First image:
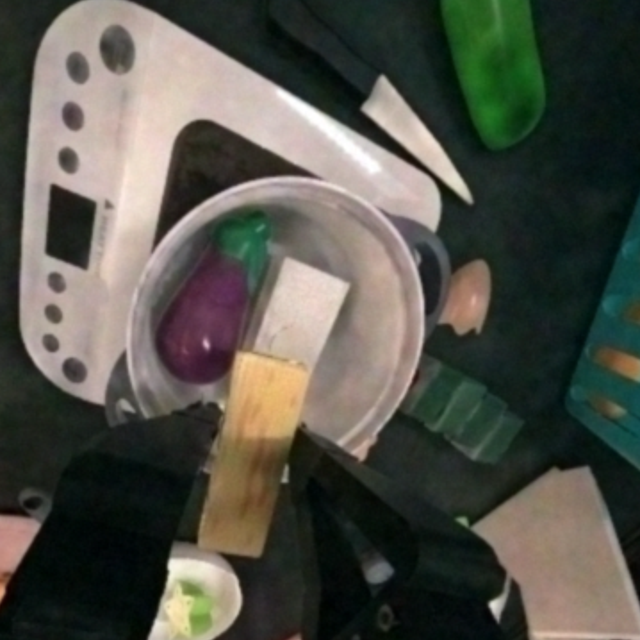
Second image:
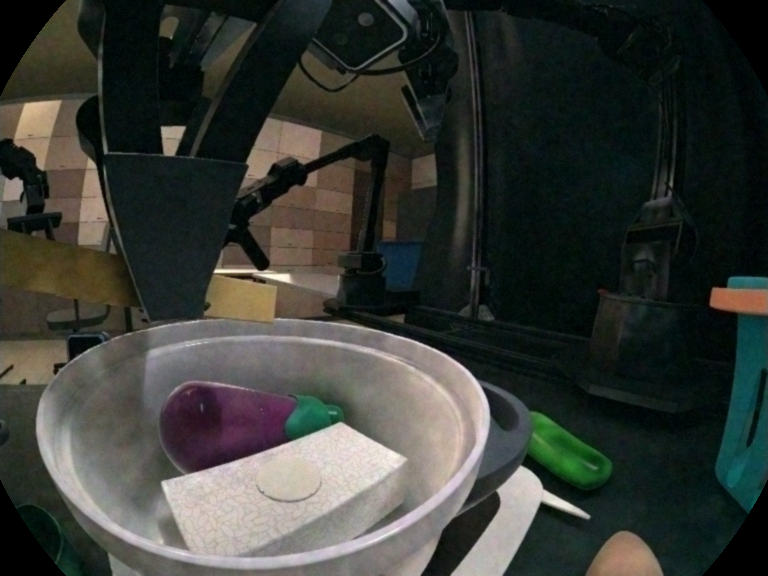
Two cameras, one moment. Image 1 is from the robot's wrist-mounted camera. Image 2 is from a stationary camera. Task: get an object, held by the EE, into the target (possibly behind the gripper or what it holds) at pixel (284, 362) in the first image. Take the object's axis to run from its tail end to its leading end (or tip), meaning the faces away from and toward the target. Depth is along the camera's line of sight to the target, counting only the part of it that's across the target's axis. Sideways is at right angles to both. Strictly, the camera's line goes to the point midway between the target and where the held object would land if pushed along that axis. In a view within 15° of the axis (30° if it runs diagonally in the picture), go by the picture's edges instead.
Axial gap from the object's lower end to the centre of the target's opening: 18.5 mm

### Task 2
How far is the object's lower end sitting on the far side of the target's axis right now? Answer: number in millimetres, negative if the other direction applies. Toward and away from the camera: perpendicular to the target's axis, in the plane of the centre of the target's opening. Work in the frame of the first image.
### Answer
+19.8

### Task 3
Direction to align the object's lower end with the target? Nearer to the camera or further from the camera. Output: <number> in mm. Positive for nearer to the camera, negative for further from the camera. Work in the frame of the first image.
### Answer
+19.8

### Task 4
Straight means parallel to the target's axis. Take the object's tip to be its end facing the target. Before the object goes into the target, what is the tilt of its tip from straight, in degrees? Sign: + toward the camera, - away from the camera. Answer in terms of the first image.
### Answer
-13°

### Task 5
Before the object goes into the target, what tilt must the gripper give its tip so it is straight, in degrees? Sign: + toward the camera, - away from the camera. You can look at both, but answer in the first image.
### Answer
+13°
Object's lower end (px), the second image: (122,305)
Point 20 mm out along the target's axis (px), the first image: (298,380)
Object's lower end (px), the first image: (248,455)
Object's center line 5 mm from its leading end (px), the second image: (125,283)
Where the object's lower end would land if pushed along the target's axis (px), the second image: (132,381)
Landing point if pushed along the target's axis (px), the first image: (241,432)
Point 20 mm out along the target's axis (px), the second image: (255,294)
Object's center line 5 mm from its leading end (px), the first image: (249,460)
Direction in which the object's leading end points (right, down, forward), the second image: [-0.07, 0.99, -0.13]
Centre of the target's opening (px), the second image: (257,369)
